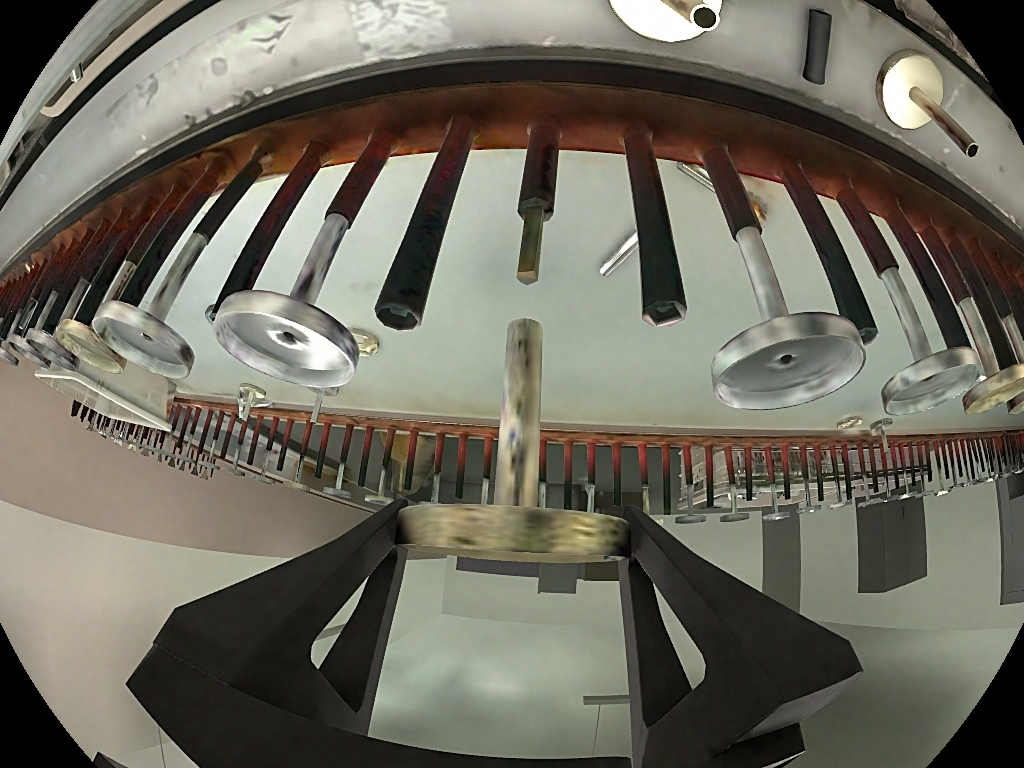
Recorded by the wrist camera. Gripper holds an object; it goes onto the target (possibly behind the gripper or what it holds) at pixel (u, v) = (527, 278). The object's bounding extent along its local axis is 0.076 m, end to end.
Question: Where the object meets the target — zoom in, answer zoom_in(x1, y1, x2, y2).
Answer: zoom_in(460, 260, 630, 430)
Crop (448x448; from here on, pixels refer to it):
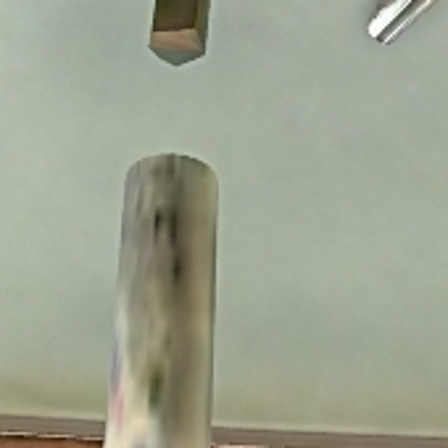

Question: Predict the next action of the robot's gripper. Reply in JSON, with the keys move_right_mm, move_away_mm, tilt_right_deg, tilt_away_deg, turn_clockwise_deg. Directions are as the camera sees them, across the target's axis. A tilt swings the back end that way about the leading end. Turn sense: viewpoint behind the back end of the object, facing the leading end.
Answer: {"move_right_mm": -0.6, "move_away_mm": -1.8, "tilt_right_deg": -1, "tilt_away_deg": 4, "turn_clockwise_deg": 0}
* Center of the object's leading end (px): (171, 182)
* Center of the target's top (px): (177, 49)
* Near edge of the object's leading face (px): (173, 153)
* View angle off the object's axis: 54°
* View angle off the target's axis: 50°
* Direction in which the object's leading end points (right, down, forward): [0.06, -0.88, 0.47]
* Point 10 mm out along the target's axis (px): (173, 104)
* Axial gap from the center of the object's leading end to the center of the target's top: 21.5 mm
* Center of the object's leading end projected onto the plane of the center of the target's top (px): (180, 57)
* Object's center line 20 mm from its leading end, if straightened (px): (161, 317)
